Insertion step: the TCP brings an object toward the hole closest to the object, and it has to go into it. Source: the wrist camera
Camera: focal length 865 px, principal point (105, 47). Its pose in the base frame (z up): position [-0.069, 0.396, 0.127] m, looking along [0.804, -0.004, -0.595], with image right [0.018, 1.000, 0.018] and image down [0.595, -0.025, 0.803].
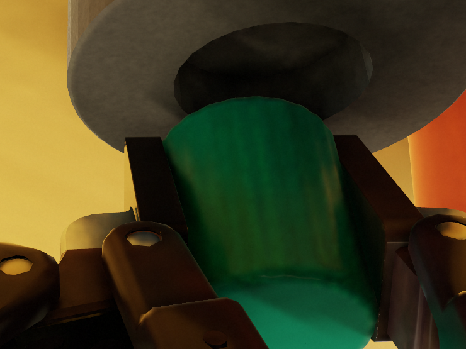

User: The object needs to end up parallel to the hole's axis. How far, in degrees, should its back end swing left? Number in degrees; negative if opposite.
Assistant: 2

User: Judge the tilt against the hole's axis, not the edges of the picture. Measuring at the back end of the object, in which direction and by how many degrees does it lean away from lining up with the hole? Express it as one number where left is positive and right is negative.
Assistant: -2°

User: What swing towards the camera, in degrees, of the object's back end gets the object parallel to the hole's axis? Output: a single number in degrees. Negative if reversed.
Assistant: -13

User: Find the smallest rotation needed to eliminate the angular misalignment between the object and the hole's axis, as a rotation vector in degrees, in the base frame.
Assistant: [0, 13, 0]

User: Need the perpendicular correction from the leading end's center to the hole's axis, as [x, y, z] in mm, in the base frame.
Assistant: [-10.8, 5.2, 0.0]

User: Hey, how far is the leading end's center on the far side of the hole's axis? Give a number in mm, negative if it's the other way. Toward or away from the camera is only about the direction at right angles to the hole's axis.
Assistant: 9.6

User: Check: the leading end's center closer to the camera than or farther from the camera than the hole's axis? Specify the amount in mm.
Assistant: farther, 9.6 mm

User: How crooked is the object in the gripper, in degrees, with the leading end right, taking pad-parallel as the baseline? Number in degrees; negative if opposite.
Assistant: 2

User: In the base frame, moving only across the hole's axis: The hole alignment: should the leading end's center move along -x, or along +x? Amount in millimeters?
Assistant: -x, 10.8 mm

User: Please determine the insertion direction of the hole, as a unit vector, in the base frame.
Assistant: [0.00, 0.00, -1.00]
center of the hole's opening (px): (271, 82)
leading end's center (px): (244, 156)
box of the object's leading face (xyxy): [154, 91, 334, 213]
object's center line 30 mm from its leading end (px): (268, 290)
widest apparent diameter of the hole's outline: 201 px
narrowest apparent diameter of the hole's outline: 109 px
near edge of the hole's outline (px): (265, 23)
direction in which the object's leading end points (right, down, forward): [-0.01, -0.65, 0.76]
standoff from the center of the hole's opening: 9.7 mm
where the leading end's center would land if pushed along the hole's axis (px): (238, 113)
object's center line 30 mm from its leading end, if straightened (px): (263, 309)
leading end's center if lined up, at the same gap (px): (278, 126)
